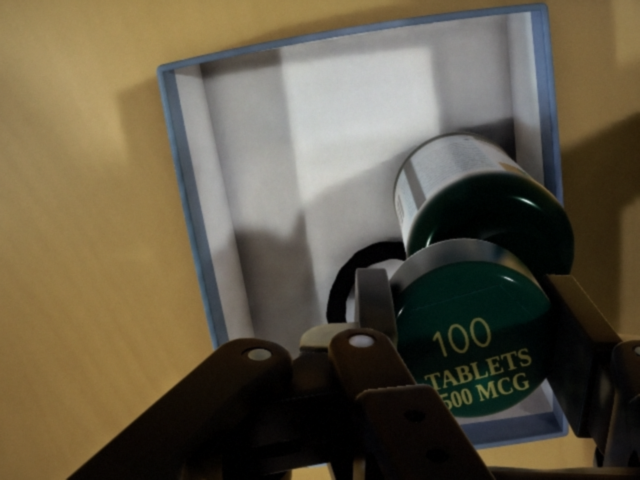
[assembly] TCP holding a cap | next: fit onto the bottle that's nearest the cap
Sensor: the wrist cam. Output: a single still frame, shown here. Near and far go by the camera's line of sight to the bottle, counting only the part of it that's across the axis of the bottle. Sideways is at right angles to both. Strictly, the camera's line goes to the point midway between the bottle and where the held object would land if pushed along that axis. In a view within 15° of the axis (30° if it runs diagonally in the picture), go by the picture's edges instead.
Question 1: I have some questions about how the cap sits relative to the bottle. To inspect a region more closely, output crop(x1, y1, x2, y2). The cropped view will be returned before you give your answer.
crop(270, 120, 620, 470)
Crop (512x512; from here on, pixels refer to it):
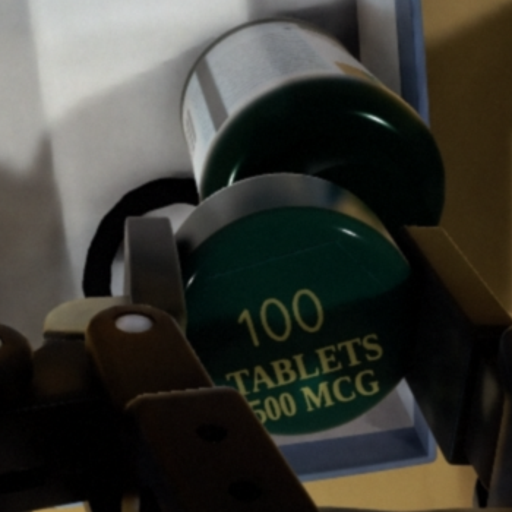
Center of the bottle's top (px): [349, 243]
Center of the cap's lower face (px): [277, 281]
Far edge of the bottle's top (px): [381, 312]
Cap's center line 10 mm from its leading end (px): [286, 308]
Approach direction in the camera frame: [0.04, -0.31, 0.95]
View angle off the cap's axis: 27 deg
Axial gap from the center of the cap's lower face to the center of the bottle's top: 0.016 m
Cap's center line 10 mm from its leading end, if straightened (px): [286, 306]
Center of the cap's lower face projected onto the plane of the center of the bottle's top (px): [264, 244]
